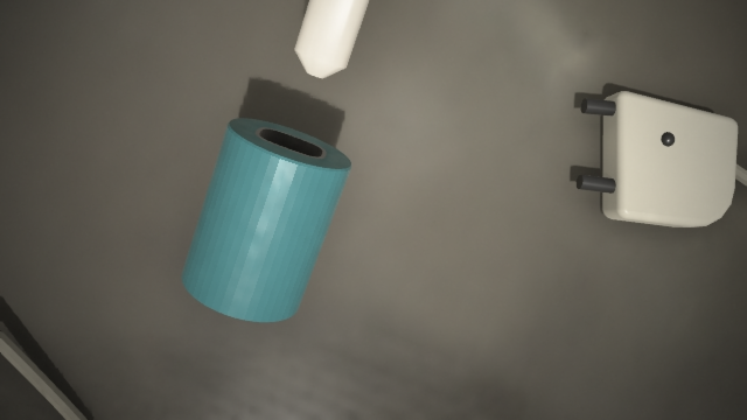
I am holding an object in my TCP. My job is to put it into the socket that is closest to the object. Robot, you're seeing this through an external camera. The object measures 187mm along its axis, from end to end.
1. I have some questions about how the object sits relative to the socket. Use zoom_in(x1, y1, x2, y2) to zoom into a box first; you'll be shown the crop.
zoom_in(190, 0, 470, 280)
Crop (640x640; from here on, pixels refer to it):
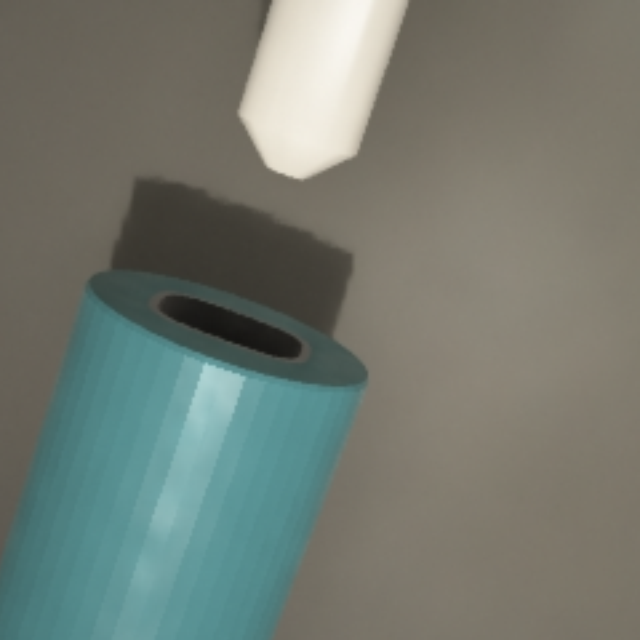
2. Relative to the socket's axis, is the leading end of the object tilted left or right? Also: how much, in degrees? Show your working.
Leading end at (285, 171)
10 mm back along its center line: (318, 71)
If it were straight, that would be at (319, 71)
The difference has a component of 1.7 px left
At about 10.6 px/mm, that's 1.7 / 10.6 = 0.2 mm
Its back end leans asin(0.2 / 10) = 1° that way, so its leading end points right
=> 1 degree right
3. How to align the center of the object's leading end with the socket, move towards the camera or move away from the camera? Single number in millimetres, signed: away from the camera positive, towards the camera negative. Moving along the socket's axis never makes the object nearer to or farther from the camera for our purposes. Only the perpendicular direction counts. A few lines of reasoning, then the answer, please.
Leading end at (285, 171), socket at (231, 326)
Gap along the axis ≈ 17.7 mm
Pushed straight in, it lands at (229, 337)
Its miss has a component of 11.7 px towards the camera
Scale that way ≈ 2.27 px/mm
Offset = 11.7 / 2.27 = 5.2 mm
=> 5.2
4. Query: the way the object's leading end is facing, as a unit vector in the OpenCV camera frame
[-0.34, 0.88, 0.33]
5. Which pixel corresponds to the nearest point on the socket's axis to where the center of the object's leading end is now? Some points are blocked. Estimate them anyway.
(286, 165)
